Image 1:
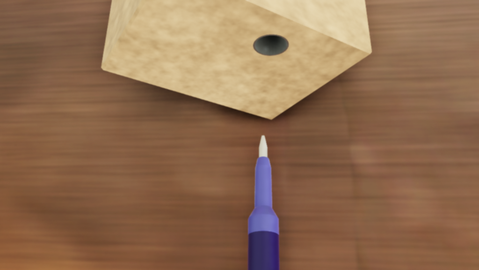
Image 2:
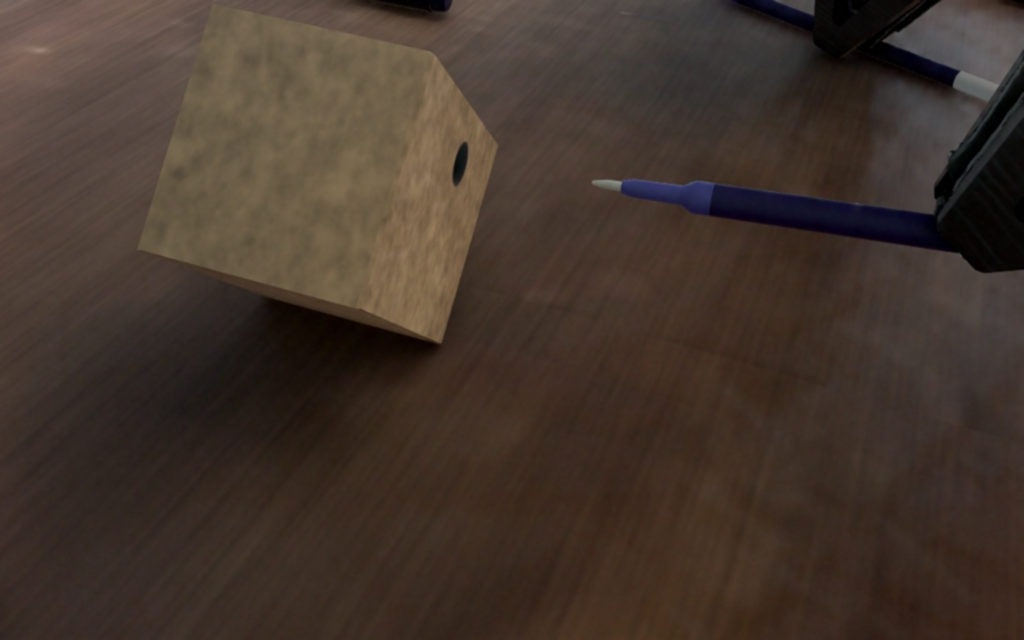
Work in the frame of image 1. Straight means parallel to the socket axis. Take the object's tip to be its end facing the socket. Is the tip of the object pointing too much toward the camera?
No
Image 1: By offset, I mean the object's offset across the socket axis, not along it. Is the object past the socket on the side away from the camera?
No
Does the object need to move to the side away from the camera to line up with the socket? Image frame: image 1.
Yes
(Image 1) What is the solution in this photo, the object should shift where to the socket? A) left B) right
B
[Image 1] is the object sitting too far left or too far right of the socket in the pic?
too far left
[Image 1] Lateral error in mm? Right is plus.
-2.0 mm
